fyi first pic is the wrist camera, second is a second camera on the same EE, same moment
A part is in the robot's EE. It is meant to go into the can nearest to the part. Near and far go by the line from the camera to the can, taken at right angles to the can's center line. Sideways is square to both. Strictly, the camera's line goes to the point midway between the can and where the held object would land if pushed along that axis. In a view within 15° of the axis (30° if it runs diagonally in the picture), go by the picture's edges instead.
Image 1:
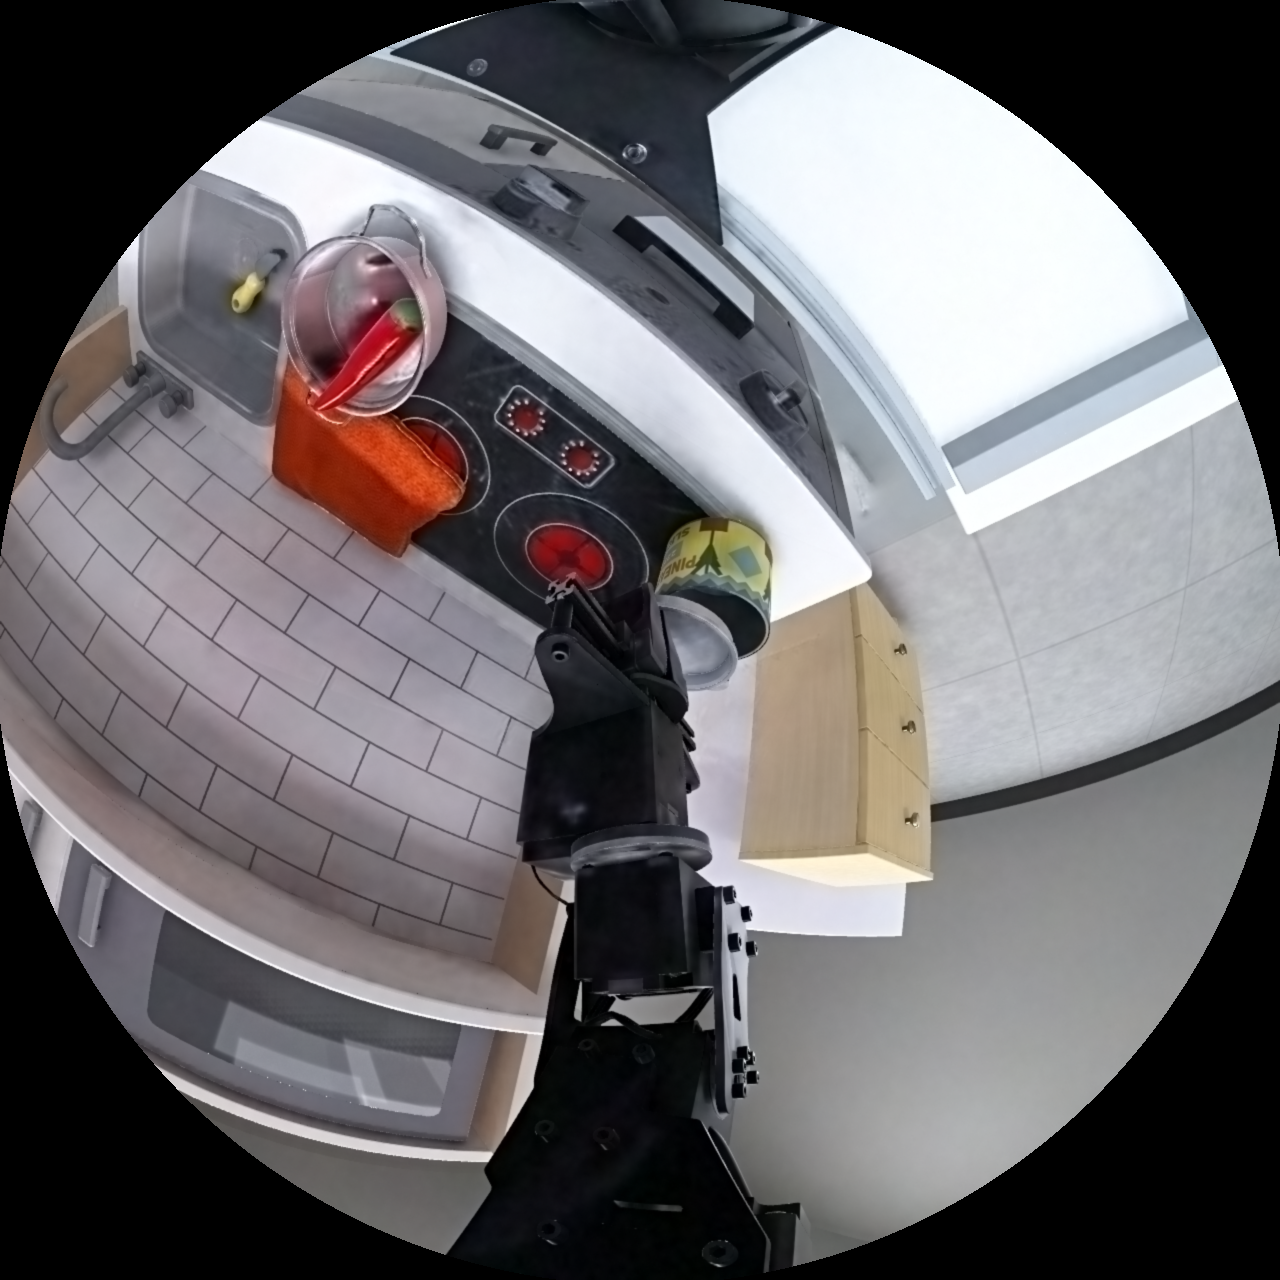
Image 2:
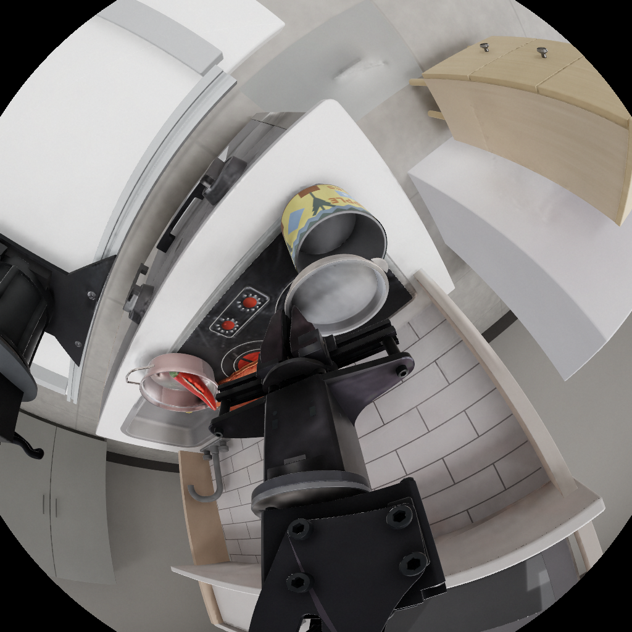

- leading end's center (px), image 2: (334, 292)
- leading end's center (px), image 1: (673, 637)
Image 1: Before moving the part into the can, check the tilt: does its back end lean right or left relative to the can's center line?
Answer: left
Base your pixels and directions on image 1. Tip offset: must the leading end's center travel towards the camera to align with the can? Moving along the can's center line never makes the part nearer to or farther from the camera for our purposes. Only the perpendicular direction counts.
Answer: no
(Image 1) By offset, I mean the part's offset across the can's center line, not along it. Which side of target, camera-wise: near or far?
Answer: Near.
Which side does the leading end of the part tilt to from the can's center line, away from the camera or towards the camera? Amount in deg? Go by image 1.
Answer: away, 1.8 degrees
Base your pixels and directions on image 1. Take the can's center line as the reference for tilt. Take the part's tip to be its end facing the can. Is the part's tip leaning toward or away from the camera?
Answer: It's leaning away from the camera.
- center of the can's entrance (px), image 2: (343, 255)
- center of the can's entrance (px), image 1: (708, 627)
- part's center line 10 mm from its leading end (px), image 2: (339, 303)
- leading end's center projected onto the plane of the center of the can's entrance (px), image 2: (326, 276)
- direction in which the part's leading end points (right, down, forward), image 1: [0.27, -0.77, 0.58]
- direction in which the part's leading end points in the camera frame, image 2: [-0.23, -0.74, 0.63]
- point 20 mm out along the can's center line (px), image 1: (703, 659)
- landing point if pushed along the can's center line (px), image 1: (679, 611)
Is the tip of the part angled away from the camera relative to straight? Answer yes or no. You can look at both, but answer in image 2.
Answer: no
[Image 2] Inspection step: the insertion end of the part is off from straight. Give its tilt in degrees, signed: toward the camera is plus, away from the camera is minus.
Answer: 1.7°
